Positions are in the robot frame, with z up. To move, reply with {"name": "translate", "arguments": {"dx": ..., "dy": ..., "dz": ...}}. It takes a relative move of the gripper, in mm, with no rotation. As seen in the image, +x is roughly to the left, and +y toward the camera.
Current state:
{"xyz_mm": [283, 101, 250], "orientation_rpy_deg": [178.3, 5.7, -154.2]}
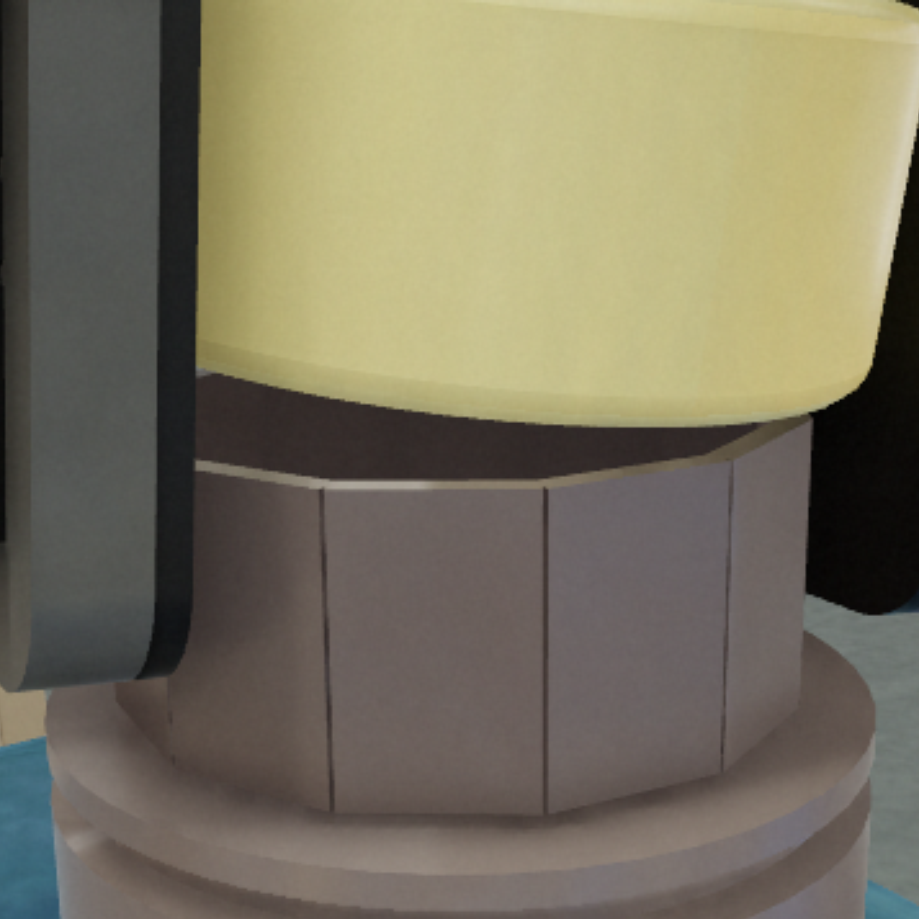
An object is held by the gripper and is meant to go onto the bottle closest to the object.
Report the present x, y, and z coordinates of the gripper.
[283, 101, 250]
